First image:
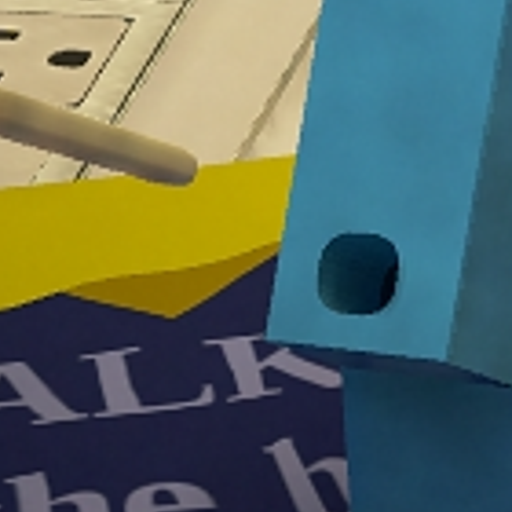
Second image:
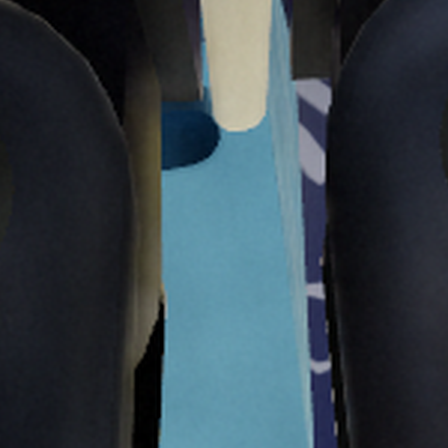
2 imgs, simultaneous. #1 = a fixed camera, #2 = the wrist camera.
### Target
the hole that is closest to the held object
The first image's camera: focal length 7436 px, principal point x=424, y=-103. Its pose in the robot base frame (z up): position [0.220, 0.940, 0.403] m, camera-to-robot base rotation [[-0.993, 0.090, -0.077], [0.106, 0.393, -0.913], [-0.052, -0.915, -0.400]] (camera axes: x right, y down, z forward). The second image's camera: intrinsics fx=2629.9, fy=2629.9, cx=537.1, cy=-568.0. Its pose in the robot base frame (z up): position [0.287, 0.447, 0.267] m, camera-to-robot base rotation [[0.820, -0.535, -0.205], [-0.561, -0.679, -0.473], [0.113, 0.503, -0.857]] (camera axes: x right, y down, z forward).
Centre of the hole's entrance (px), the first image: x=357, y=273
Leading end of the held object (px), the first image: x=183, y=169
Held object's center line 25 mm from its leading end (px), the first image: x=48, y=127
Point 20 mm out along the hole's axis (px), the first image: x=260, y=238
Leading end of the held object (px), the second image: x=239, y=112
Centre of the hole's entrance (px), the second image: x=173, y=125
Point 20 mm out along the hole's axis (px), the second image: x=165, y=79
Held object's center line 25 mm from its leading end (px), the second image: x=237, y=36
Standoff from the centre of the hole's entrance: 0.0261 m
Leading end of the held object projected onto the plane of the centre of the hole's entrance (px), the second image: x=242, y=169
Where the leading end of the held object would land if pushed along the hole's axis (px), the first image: x=312, y=217
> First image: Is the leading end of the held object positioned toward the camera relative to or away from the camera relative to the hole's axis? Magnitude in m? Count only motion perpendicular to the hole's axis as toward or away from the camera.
Away, 0.0068 m
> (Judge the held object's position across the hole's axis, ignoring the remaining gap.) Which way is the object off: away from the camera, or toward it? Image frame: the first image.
away
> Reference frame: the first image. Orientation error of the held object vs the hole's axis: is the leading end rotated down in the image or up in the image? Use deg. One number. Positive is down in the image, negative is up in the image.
-2
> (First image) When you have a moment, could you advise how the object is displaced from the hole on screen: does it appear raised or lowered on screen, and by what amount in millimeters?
Raised, 3.5 mm
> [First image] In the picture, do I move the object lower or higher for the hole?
Move it lower in the picture.
